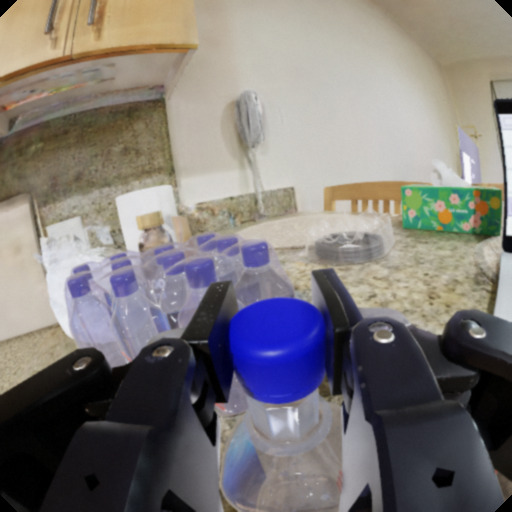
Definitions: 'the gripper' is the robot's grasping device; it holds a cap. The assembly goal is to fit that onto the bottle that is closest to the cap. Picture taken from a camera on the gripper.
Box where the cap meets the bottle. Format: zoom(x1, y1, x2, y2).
zoom(210, 290, 370, 450)
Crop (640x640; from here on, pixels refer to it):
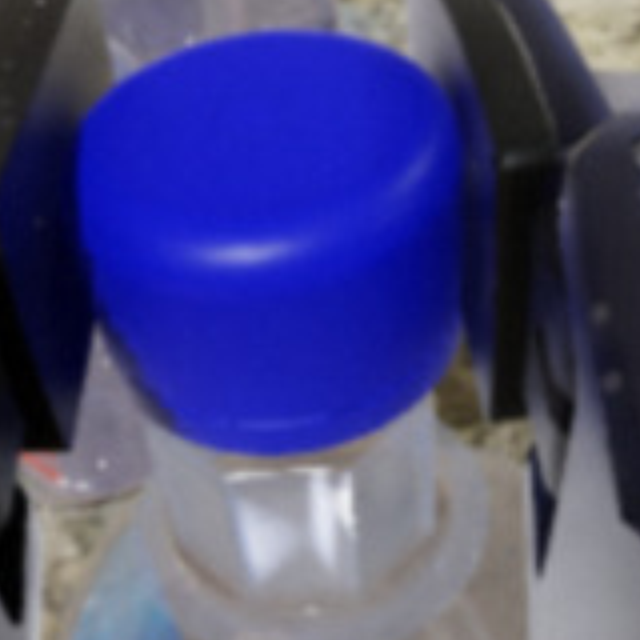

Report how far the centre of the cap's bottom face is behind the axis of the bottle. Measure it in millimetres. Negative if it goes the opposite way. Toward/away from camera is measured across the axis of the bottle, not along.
+4.9

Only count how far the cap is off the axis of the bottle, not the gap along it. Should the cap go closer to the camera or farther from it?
Closer

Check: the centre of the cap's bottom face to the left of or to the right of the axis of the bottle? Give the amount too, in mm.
0.5 mm right

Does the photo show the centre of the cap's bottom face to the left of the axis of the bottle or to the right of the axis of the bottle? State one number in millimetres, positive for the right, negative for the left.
+0.5

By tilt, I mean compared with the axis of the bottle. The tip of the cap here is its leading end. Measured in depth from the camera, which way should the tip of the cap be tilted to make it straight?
Toward the camera

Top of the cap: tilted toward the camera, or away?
Toward

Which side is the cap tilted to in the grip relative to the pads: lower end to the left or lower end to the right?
Right
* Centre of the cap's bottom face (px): [285, 314]
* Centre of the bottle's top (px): [288, 380]
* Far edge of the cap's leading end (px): [269, 204]
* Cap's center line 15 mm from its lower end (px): [262, 176]
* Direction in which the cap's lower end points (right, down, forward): [0.17, 0.93, 0.33]
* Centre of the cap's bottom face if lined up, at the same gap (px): [285, 357]
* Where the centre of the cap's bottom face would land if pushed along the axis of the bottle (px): [289, 338]
